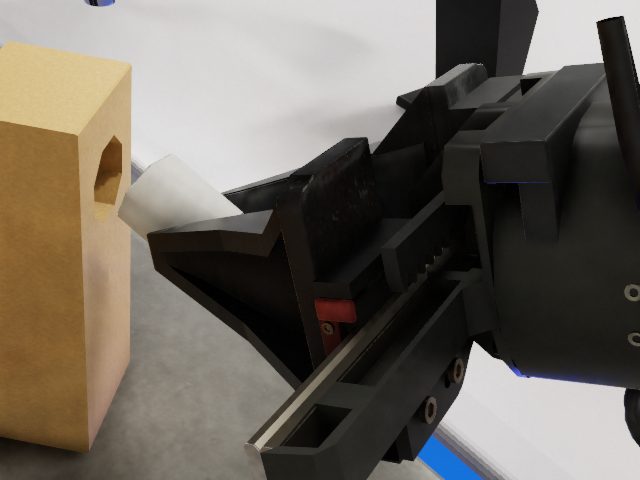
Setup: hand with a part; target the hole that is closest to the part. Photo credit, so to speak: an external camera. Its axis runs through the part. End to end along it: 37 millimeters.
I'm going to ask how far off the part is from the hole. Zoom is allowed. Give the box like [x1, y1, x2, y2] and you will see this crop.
[100, 100, 260, 260]
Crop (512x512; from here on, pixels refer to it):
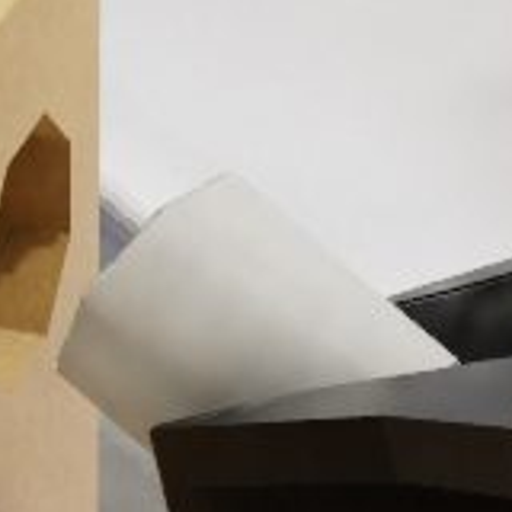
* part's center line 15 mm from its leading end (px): (283, 390)

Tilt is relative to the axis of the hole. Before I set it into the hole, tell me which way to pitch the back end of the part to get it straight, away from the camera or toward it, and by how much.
Away from the camera by 9°

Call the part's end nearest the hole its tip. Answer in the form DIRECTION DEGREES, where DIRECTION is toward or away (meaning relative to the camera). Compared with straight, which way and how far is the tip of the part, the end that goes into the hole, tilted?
away 9

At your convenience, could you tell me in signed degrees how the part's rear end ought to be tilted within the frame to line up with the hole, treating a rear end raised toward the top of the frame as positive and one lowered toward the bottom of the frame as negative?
+29°

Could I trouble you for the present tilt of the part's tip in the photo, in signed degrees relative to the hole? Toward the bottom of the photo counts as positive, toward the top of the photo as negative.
-29°

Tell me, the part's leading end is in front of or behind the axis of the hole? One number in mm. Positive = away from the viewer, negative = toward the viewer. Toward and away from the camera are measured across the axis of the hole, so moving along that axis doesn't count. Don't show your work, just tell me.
0
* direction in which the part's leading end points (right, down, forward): [-0.76, -0.63, 0.15]
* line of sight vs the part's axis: 70°
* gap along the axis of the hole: 11 mm
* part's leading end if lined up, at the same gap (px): (155, 278)
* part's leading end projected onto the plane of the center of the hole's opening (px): (26, 255)
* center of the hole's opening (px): (28, 255)
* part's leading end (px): (154, 279)

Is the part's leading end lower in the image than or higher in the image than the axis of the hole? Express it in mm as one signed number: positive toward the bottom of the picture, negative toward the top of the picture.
0
